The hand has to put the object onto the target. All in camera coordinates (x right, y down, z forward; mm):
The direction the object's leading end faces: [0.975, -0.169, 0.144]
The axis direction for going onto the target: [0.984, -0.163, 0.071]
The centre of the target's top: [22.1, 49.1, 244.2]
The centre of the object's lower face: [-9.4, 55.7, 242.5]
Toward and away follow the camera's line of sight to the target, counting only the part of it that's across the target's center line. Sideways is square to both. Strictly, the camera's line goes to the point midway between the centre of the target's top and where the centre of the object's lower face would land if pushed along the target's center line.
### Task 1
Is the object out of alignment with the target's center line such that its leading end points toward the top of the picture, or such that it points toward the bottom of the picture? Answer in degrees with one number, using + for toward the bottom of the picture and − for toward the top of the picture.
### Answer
-1
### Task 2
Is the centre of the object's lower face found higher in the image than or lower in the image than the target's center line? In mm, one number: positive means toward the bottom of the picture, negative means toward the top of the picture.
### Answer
+1.2
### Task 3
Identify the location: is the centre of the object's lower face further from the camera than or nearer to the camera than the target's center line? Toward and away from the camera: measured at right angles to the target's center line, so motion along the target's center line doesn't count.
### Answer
Further
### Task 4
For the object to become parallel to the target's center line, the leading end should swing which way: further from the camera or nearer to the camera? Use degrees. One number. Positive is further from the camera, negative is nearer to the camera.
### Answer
-4
